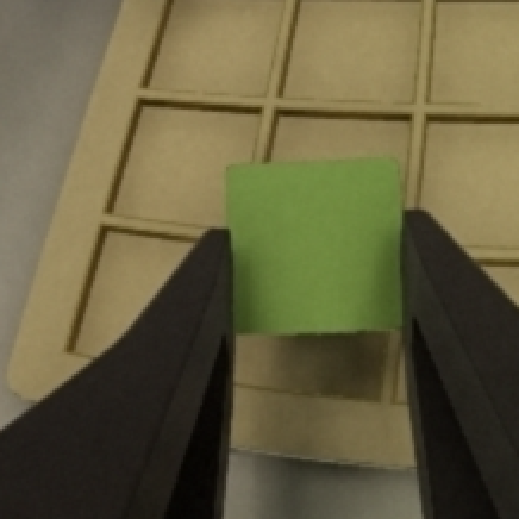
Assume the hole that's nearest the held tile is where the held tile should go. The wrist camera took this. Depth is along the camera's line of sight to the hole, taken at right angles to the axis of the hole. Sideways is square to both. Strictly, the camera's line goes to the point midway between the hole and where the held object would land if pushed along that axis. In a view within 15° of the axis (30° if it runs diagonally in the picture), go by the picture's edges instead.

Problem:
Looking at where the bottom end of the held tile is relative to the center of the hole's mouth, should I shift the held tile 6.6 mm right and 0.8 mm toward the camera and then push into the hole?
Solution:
No. That move goes the wrong way. Swing the held tile's top 12.8° away from the camera, pivoting on its lower end. Roll it 9.2° clockwise, as seen from its top. Move the held tile 6.6 mm left and 0.8 mm toward the camera. Then push it straight in.
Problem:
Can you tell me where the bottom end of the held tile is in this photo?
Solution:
(315, 249)
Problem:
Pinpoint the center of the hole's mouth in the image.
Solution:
(309, 320)
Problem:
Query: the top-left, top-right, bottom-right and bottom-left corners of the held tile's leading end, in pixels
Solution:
(229, 169), (397, 161), (408, 328), (229, 335)
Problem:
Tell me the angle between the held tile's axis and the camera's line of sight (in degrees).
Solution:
8.3
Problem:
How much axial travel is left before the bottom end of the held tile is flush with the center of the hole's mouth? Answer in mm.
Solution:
26.7 mm
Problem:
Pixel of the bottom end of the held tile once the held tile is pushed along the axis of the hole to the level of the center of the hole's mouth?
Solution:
(341, 297)
